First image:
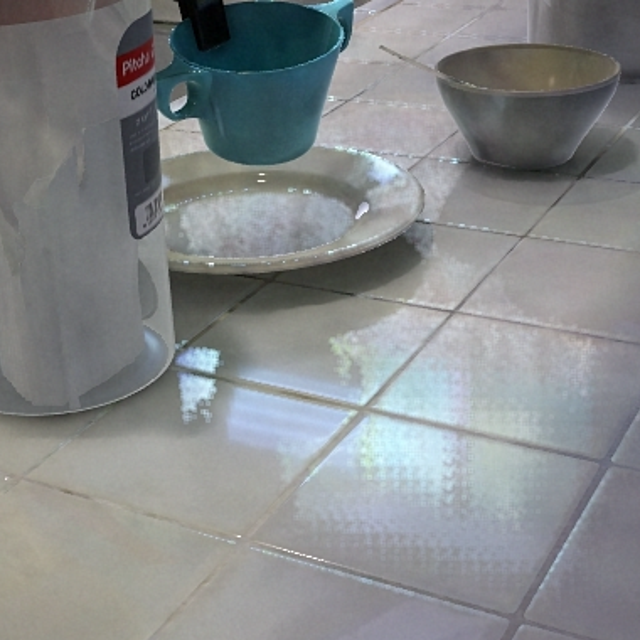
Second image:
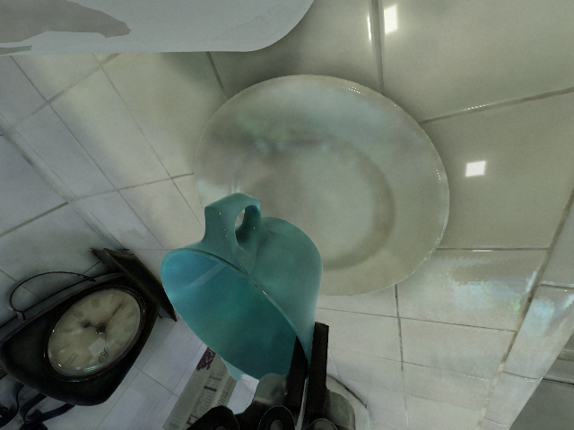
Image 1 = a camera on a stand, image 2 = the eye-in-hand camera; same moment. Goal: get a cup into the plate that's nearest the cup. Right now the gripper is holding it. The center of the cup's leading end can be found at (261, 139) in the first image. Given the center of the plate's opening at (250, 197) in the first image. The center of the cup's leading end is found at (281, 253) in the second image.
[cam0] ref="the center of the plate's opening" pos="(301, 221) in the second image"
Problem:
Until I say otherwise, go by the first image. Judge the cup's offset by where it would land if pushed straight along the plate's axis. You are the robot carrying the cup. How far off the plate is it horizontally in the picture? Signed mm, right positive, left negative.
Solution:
+8.8 mm
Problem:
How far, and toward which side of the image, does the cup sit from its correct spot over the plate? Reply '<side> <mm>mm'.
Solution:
right 8.8mm
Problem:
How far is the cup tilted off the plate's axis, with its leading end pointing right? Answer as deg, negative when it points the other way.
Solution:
-2
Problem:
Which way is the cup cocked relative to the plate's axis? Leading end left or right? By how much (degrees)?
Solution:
left, 2°
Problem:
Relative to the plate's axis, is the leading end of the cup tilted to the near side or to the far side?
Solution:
far side
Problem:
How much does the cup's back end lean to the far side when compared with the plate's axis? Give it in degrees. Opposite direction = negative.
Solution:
-9
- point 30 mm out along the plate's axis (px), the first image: (247, 149)
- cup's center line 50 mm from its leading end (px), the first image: (259, 59)
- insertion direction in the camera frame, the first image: [0.06, 0.87, 0.49]
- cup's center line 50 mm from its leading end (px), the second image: (241, 304)
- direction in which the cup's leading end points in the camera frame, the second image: [0.45, -0.47, 0.76]
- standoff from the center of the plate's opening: 0.0356 m
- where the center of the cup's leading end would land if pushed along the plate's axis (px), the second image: (294, 225)
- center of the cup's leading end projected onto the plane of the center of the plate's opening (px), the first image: (265, 197)
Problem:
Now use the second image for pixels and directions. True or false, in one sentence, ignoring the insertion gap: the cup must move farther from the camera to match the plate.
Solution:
False, it must not move farther from the camera.
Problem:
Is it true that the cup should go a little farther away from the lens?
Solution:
No
